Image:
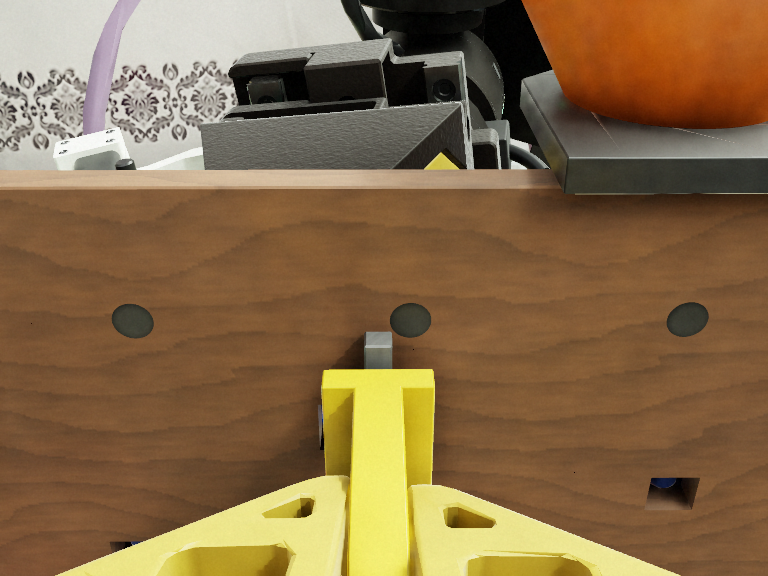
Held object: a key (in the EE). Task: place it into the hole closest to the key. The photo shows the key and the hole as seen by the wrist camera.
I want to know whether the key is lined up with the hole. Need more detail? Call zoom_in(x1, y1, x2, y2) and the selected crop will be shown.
zoom_in(210, 170, 610, 570)
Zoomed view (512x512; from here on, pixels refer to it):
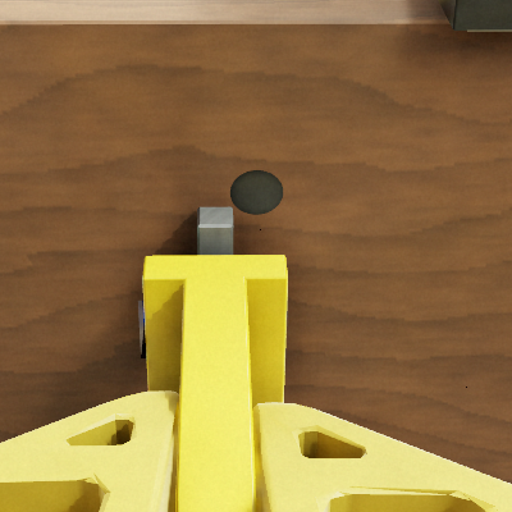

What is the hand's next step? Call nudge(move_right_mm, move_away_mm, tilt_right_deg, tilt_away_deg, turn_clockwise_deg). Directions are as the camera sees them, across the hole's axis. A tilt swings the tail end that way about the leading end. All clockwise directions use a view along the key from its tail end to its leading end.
nudge(-0.3, 10.6, 0, 1, 0)
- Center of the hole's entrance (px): (213, 329)
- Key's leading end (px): (215, 262)
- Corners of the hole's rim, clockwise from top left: (138, 301), (287, 300), (285, 356), (141, 356)
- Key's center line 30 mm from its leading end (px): (216, 455)
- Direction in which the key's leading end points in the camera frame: [-0.01, -0.50, 0.86]

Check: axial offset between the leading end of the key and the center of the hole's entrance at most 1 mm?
Yes
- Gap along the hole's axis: 0.7 mm
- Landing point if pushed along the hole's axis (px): (215, 259)
